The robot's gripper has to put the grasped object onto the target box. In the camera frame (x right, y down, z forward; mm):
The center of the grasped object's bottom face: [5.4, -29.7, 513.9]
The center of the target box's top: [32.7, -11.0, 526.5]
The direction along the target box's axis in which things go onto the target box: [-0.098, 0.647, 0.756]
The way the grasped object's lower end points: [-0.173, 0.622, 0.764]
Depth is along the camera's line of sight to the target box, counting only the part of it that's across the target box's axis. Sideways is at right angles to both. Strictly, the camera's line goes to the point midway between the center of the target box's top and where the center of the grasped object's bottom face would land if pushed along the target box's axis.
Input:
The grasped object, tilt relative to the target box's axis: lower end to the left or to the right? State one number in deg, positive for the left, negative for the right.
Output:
4
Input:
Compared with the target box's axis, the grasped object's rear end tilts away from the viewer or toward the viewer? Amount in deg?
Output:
1° toward
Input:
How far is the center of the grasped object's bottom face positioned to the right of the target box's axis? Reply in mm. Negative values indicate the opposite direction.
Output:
-29.9
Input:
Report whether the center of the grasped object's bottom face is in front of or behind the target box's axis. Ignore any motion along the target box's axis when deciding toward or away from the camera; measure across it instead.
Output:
behind
